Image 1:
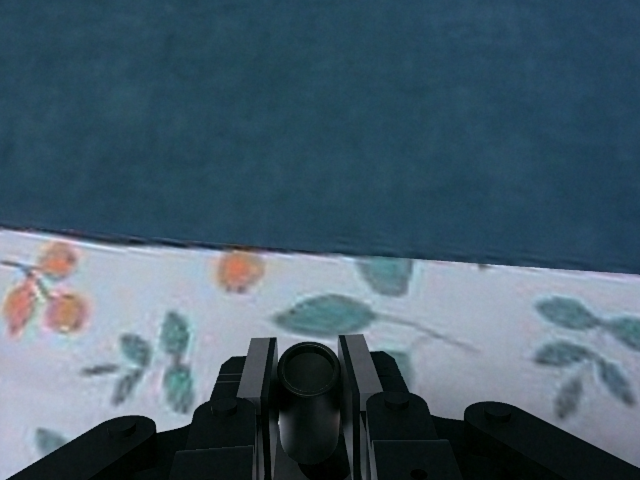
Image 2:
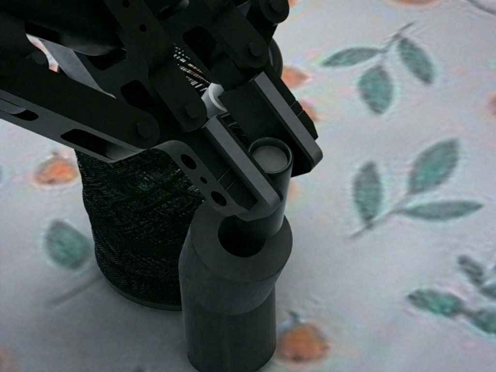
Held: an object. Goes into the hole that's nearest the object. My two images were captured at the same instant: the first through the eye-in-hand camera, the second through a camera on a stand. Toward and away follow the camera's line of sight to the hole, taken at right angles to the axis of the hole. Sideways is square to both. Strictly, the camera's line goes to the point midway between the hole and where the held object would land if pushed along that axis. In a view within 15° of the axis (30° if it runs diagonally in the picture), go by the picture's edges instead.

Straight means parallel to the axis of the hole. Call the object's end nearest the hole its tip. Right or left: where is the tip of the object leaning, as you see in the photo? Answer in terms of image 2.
right

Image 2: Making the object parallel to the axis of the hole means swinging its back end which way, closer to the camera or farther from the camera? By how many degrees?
Closer, 3.3°

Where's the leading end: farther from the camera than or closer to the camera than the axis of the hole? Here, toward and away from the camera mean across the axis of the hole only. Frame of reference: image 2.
Farther

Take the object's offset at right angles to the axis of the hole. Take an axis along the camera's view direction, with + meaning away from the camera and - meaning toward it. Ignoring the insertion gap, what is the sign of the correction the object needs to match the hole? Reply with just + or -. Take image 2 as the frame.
-

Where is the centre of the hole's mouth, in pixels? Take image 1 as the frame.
(326, 456)

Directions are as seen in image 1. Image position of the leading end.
(309, 436)

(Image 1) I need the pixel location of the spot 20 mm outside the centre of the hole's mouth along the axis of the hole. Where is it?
(328, 417)

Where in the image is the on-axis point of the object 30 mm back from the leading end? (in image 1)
(309, 386)

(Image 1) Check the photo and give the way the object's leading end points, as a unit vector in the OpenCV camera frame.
[-0.01, 0.69, 0.73]

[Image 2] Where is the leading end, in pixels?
(258, 218)

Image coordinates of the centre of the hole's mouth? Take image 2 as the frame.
(242, 234)

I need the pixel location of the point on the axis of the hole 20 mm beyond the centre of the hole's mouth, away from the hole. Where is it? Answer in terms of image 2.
(252, 210)

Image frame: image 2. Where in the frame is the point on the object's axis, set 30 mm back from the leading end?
(267, 171)

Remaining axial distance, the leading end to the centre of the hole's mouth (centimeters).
0.8 cm

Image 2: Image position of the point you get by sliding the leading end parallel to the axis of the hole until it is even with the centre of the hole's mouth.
(254, 228)

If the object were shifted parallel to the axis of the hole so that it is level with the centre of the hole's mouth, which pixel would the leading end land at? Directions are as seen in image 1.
(309, 451)

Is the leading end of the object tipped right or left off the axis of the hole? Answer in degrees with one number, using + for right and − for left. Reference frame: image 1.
0.4
